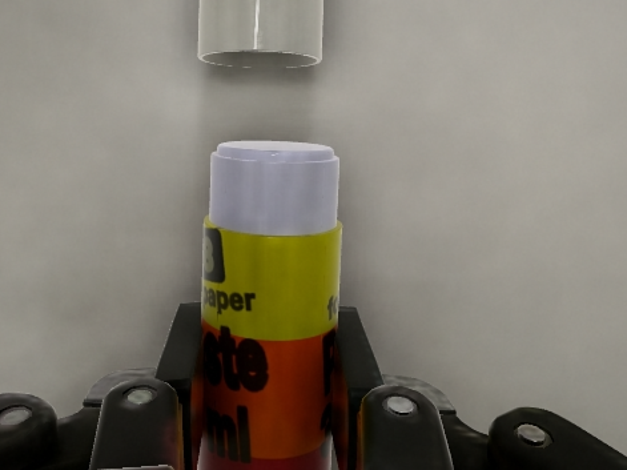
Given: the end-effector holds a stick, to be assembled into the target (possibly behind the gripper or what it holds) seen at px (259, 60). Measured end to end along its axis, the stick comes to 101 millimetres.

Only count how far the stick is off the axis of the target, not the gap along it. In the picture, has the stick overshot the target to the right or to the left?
It has overshot to the right.
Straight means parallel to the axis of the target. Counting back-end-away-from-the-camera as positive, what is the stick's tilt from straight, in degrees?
5 degrees
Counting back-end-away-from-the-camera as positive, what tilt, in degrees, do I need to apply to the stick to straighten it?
-5 degrees
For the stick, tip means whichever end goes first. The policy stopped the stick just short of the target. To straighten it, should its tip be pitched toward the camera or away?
Its tip should be pitched away from the camera.
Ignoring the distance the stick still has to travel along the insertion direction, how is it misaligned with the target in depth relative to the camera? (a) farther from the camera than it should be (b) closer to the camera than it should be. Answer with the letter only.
b
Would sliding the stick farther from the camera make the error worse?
No
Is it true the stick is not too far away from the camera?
Yes
